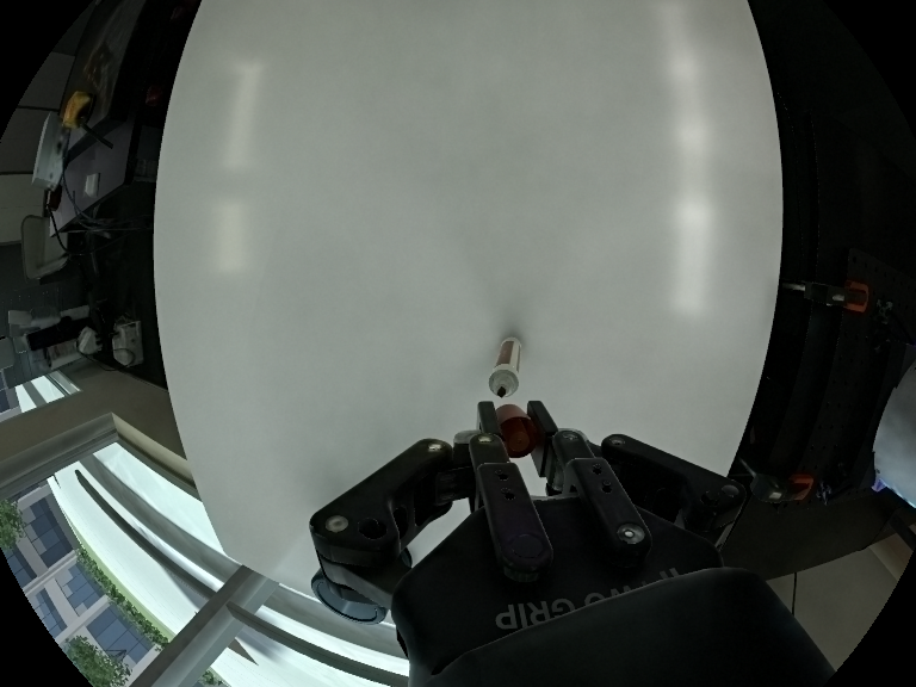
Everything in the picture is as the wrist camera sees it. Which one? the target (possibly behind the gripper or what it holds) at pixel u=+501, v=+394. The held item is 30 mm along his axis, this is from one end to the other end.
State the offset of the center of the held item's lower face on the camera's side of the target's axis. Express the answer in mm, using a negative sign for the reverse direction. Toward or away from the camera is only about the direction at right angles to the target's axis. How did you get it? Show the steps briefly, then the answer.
Leading end at (508, 421), target at (501, 394)
Gap along the axis ≈ 17.7 mm
Pushed straight on, it lands at (510, 407)
Its miss has a component of 11.2 px further from the camera
Scale that way ≈ 1.67 px/mm
Offset = 11.2 / 1.67 = 6.7 mm
Answer: -6.7
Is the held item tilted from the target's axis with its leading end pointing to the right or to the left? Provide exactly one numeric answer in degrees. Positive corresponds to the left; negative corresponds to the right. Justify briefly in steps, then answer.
Leading end at (508, 421)
30 mm back along its center line: (518, 441)
If it were straight, that would be at (503, 451)
The difference has a component of 13.0 px to the right
At about 2.34 px/mm, that's 13.0 / 2.34 = 5.6 mm
Its back end leans asin(5.6 / 30) = 11° that way, so its leading end points to the left
Answer: 11
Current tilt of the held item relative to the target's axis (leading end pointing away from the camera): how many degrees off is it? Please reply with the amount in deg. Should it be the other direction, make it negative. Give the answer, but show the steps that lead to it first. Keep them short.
Leading end at (508, 421)
30 mm back along its center line: (518, 441)
If it were straight, that would be at (503, 451)
The difference has a component of 11.2 px nearer to the camera
At about 2.02 px/mm, that's 11.2 / 2.02 = 5.5 mm
Its back end leans asin(5.5 / 30) = 11° that way, so its leading end points further from the camera
Answer: 11
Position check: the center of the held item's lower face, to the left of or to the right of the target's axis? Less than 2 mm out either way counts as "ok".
Right
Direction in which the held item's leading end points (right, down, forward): [-0.01, -0.07, 1.00]
